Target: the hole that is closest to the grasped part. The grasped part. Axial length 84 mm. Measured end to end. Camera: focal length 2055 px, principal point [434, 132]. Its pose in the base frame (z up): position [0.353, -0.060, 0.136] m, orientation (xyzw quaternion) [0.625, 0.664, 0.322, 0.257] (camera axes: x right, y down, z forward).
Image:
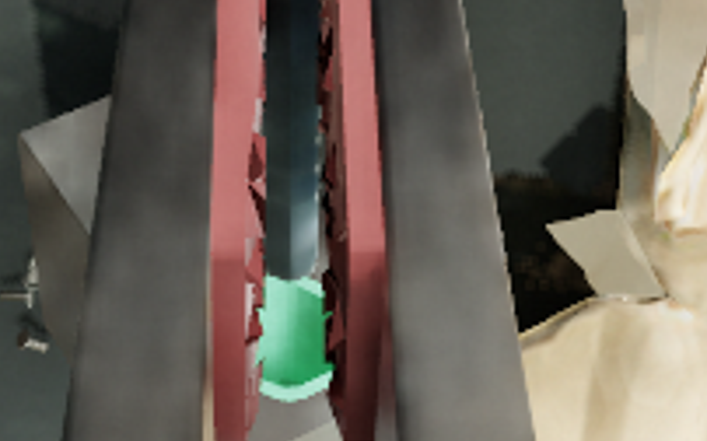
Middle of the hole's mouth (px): [287, 334]
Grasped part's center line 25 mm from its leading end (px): [291, 40]
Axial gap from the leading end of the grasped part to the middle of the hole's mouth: 7.1 mm
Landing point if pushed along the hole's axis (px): [288, 319]
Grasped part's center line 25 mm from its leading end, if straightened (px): [290, 60]
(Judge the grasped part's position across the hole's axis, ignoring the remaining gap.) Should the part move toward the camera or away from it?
toward
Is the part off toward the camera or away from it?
away
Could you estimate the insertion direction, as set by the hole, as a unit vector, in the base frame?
[1.00, 0.03, 0.00]
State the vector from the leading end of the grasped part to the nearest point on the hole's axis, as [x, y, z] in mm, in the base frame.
[0.0, -0.1, 1.5]
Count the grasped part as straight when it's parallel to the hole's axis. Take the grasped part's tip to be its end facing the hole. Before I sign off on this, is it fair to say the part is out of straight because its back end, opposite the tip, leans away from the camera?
Yes
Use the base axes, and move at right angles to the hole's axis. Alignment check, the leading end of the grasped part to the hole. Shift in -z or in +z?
+z
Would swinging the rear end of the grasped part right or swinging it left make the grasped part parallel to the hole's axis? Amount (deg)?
0 degrees
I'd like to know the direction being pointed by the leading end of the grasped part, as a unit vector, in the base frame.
[1.00, 0.03, 0.08]
